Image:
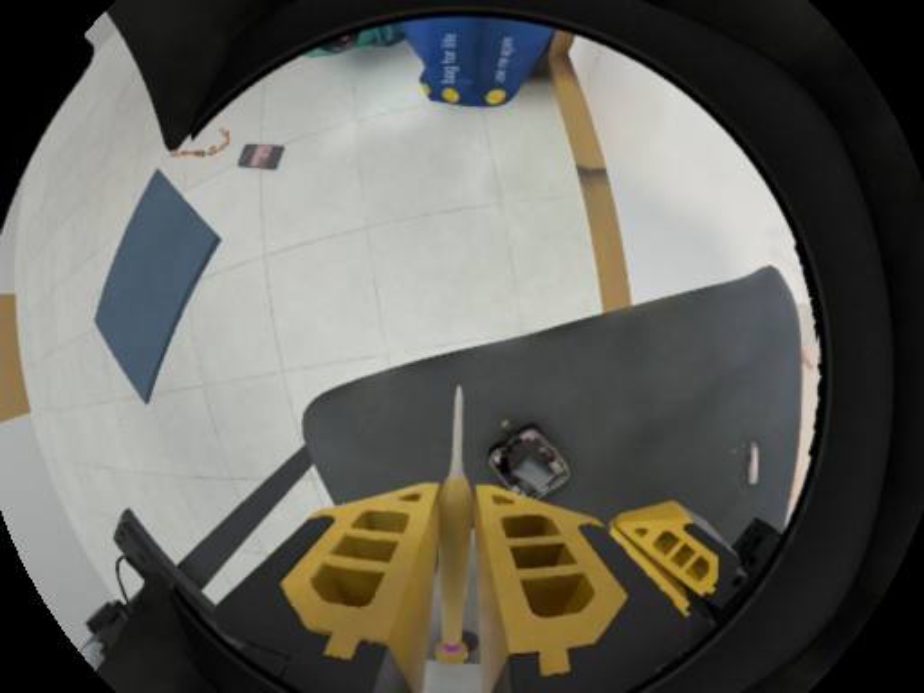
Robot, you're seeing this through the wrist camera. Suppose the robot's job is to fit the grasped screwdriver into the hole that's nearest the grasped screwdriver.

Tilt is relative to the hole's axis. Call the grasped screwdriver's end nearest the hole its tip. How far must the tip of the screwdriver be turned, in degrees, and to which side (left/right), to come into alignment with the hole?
9 degrees, right

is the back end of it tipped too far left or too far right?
right

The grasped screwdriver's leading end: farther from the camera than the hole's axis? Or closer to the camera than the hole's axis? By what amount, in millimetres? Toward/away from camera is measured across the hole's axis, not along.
closer, 7.5 mm

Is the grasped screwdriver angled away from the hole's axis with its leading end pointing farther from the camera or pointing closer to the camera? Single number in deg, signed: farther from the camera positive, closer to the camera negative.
6
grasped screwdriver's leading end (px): [451, 653]
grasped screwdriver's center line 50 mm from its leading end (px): [453, 593]
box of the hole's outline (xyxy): [446, 630, 478, 654]
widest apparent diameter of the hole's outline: 32 px
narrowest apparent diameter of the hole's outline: 24 px
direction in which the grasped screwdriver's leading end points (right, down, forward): [-0.03, 0.98, 0.19]
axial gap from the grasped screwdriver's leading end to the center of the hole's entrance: 3.4 mm
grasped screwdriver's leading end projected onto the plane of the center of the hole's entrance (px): [452, 657]
